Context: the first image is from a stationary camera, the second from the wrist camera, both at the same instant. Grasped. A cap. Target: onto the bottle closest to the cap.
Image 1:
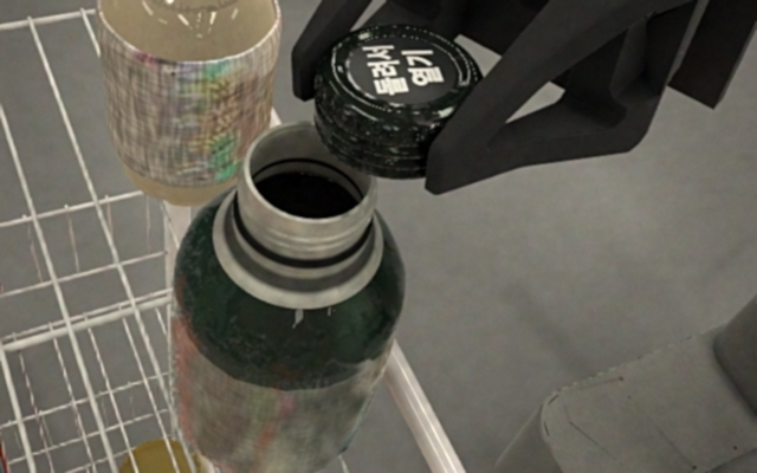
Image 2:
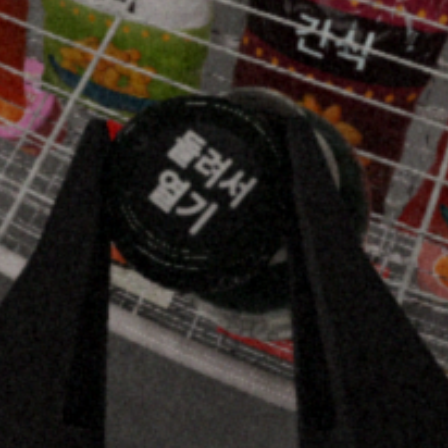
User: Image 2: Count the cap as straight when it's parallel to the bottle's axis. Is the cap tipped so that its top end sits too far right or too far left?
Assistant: right
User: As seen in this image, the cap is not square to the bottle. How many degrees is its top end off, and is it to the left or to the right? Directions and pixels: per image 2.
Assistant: 6.8 degrees, to the right
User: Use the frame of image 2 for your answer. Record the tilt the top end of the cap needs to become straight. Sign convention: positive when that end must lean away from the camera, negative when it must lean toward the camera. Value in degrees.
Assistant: 2.6°
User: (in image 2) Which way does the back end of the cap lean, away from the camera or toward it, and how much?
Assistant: Toward the camera, 2.6 degrees.
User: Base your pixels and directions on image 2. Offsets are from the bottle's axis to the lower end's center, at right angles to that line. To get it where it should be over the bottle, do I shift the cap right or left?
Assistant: right
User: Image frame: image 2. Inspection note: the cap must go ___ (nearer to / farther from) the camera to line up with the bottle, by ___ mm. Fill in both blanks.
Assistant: Farther from, 12.6 mm
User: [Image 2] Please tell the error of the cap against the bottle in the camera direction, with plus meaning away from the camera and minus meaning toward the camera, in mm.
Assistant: -12.6 mm
